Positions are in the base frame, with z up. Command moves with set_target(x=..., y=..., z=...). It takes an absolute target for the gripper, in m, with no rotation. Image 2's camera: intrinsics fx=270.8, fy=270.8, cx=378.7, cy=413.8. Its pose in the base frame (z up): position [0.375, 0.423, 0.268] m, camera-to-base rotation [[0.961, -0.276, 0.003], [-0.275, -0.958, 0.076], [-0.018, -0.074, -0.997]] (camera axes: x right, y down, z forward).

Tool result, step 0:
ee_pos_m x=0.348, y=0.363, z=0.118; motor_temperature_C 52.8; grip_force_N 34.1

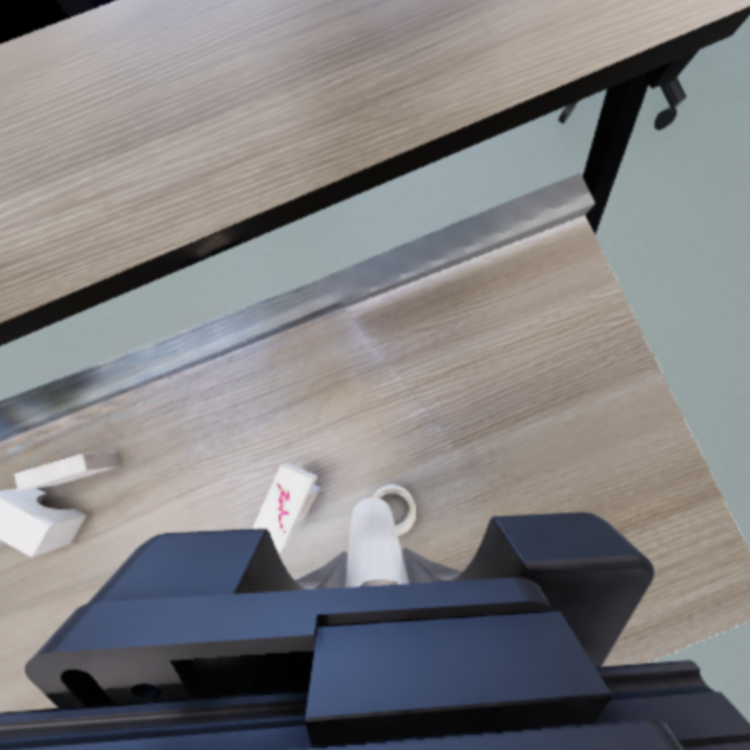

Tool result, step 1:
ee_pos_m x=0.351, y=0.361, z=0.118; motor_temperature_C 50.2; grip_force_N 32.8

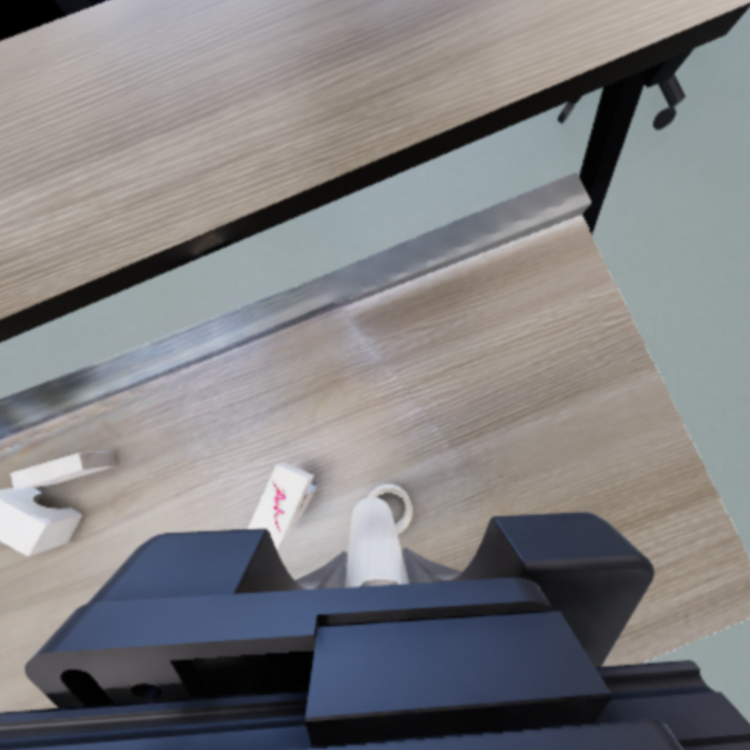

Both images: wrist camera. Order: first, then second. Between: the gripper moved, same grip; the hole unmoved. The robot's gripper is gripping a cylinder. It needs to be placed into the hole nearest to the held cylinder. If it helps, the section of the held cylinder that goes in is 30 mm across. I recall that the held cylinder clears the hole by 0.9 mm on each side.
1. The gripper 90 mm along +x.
set_target(x=0.441, y=0.361, z=0.118)
